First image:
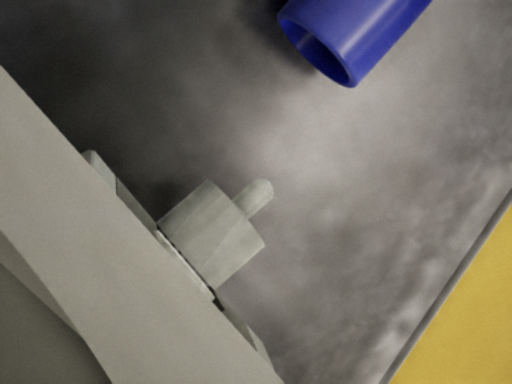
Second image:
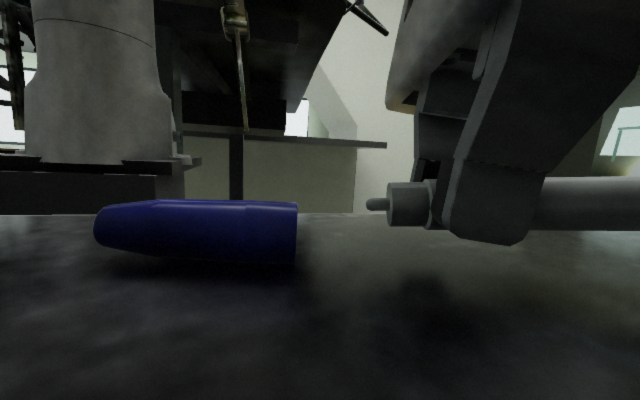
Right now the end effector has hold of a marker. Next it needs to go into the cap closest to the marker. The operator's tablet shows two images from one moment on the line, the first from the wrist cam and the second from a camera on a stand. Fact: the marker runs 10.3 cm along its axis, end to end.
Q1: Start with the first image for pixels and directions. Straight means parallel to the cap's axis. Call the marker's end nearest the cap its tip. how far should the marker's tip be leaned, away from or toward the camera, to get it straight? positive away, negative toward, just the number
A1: -9°

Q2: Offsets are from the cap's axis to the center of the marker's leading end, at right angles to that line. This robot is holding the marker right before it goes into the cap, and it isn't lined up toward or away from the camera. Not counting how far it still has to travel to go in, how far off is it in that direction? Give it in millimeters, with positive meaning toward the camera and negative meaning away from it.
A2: +5.3 mm

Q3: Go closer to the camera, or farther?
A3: Farther.
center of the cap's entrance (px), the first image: [315, 52]
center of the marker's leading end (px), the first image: [270, 183]
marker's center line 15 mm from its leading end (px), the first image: [198, 245]
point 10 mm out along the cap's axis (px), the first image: [275, 96]
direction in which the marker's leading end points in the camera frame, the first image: [0.75, -0.64, 0.15]
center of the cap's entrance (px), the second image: [296, 232]
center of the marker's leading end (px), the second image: [365, 204]
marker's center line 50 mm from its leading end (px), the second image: [534, 204]
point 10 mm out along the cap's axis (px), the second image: [330, 234]
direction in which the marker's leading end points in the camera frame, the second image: [-0.99, 0.01, 0.10]
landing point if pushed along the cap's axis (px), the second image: [298, 201]
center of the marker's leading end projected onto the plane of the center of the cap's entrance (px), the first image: [360, 83]

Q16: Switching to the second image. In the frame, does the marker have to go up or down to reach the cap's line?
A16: It has to go down in the frame.

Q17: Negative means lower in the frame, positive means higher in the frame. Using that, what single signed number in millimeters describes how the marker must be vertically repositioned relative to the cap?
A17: -9.6 mm
